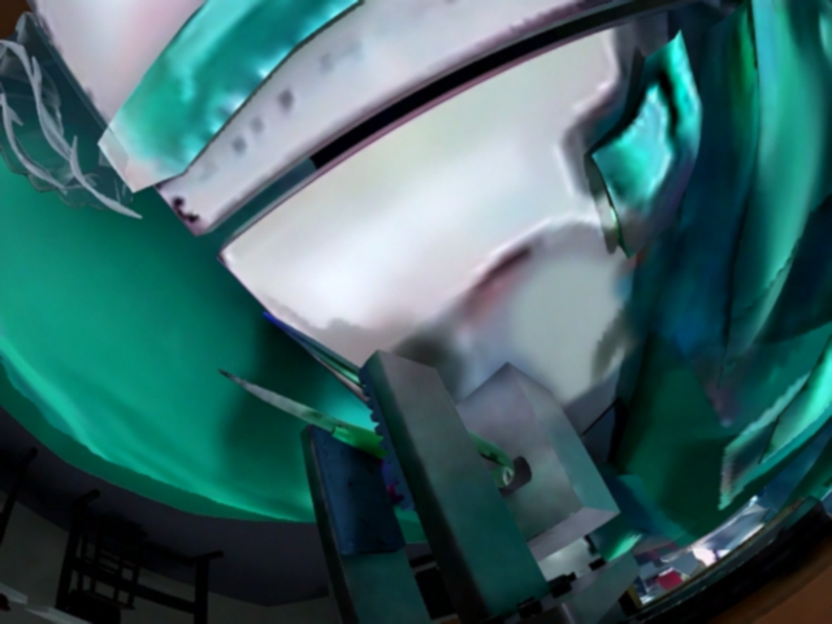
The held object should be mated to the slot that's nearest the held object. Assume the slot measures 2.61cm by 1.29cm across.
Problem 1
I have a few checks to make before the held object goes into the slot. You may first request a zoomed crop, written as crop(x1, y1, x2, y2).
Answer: crop(450, 400, 580, 530)
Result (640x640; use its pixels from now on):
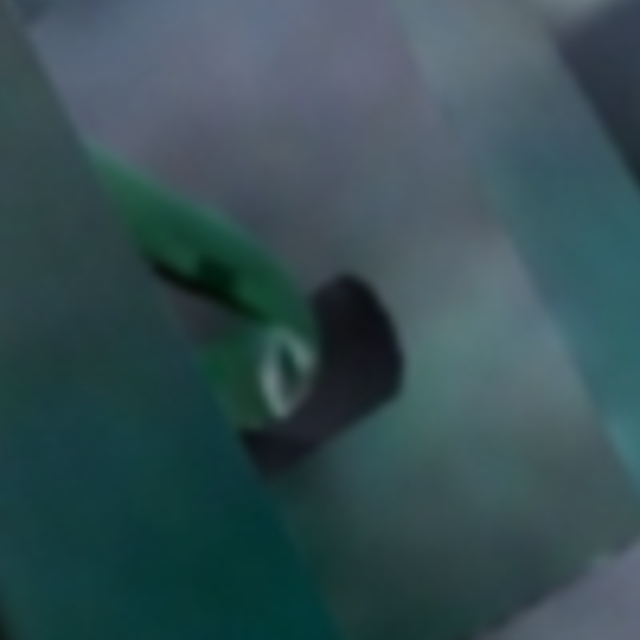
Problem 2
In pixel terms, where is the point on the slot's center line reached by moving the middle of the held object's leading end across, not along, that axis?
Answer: (252, 393)
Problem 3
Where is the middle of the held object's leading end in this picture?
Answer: (276, 374)
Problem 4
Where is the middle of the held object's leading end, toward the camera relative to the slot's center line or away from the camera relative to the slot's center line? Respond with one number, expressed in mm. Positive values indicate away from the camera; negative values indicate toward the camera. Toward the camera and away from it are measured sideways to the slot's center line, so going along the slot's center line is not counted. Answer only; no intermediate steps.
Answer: -2
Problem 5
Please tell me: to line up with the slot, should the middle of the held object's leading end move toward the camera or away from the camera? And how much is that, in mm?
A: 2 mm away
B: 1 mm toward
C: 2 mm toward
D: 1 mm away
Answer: A
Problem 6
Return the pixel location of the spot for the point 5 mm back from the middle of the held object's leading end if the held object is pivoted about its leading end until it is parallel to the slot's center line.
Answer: (242, 364)
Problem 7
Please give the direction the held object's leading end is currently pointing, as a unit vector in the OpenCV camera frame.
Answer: [0.72, 0.52, 0.46]
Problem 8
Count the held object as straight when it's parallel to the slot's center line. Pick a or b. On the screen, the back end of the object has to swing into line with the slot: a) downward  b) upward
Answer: a
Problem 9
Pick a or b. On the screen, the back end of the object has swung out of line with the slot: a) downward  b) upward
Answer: b
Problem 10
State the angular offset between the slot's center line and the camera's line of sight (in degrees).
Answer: 36°
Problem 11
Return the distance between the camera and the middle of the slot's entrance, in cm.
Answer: 16.7 cm
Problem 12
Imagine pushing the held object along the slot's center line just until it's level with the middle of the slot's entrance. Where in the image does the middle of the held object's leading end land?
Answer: (296, 379)
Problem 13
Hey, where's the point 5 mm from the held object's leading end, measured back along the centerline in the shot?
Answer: (241, 359)
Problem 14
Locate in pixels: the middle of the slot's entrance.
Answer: (273, 399)
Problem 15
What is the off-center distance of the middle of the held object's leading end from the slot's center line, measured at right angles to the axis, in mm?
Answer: 3 mm
